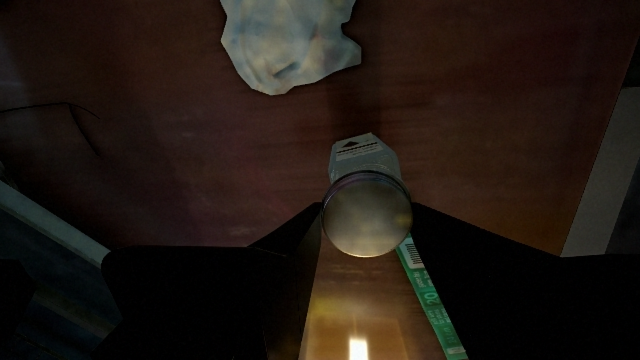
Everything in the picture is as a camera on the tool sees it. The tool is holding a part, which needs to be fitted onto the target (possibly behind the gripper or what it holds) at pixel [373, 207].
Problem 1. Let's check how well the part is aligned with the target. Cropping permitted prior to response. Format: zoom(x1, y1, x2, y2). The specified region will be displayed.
zoom(270, 100, 460, 290)
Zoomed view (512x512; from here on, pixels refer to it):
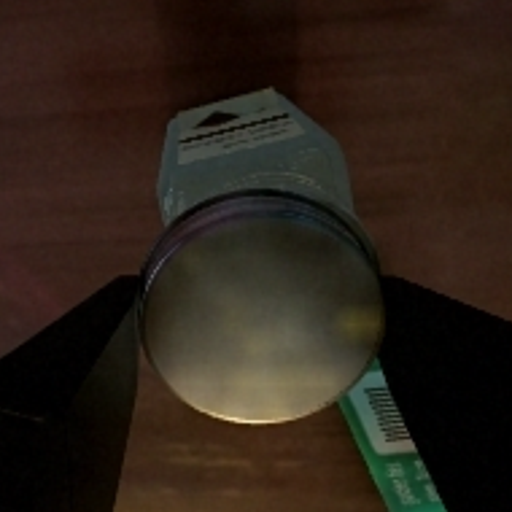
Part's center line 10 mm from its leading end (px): (259, 326)
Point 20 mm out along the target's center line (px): (298, 348)
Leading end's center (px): (253, 298)
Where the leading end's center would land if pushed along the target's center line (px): (252, 294)
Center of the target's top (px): (279, 289)
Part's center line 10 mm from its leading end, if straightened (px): (259, 325)
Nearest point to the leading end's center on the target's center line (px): (280, 293)
